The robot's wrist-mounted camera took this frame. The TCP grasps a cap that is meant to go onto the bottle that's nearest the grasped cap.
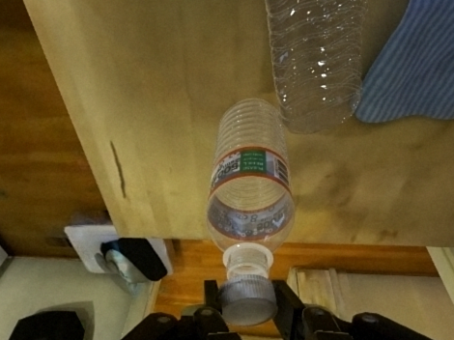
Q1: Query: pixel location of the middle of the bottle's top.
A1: (247,277)
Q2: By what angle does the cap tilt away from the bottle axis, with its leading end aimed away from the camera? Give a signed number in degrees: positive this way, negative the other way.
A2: 1
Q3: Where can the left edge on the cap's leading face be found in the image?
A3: (217,293)
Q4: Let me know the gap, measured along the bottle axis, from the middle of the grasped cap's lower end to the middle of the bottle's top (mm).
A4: 18.1 mm
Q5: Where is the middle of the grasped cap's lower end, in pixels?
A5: (245,290)
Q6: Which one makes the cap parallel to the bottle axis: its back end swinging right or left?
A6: left
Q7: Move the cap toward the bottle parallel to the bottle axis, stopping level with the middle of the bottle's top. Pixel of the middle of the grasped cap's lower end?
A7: (245,265)
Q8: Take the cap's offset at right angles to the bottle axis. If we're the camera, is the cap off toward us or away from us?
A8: toward us
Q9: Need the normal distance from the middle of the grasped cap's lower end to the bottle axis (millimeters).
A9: 11.3 mm
